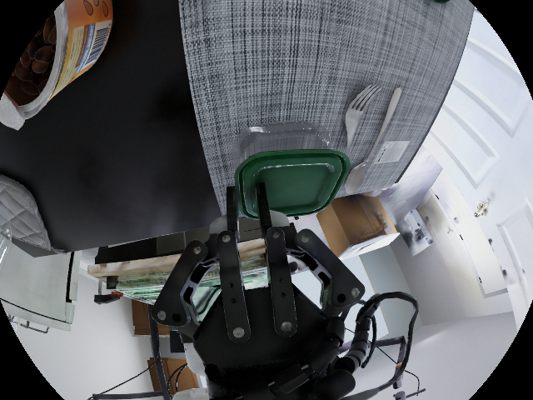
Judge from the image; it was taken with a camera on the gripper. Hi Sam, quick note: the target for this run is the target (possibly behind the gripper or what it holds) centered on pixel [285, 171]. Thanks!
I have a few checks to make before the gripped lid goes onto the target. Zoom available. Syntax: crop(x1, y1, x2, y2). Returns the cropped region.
crop(200, 60, 410, 270)
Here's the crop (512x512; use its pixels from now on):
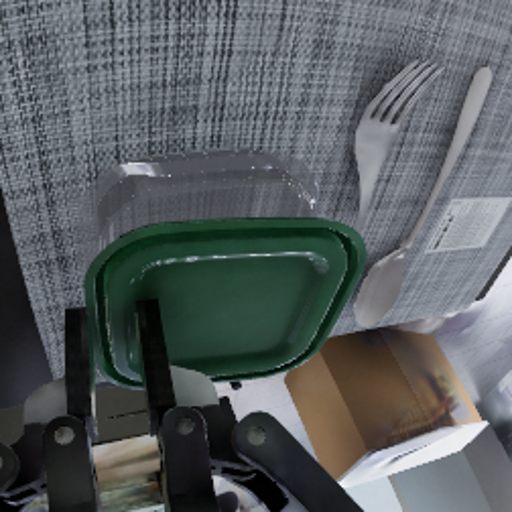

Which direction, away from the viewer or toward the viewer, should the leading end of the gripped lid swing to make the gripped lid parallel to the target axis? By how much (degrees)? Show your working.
If it were straight, the gripped lid would be seen about 54° from end-on
It's seen about 55° from end-on
Its rear end leans 55 - 54 = 1° away from the viewer, so its leading end points toward the viewer
So: away, 1°

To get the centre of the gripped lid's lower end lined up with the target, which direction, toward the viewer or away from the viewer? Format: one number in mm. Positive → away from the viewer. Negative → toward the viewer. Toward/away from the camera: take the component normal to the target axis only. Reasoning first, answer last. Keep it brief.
Leading end at (220, 309), target at (208, 272)
Gap along the axis ≈ 23.3 mm
Pushed straight on, it lands at (200, 262)
Its miss has a component of 12.0 px toward the viewer
Scale that way ≈ 1.73 px/mm
Offset = 12.0 / 1.73 = 6.9 mm
So: 6.9

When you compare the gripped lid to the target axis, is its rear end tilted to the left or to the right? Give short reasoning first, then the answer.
Leading end at (220, 309)
10 mm back along its center line: (226, 333)
If it were straight, that would be at (230, 331)
The difference has a component of 3.6 px to the left
At about 3.01 px/mm, that's 3.6 / 3.01 = 1.2 mm
Its rear end leans asin(1.2 / 10) = 7° that way, so its leading end points to the right
So: left

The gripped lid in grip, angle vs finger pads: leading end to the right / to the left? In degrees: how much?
Unclear from this view: somewhere between 27° left and 4° right. A closer look or another angle would help.
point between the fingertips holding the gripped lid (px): (112, 321)
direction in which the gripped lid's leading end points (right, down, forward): [-0.13, -0.83, 0.55]
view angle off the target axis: 50°
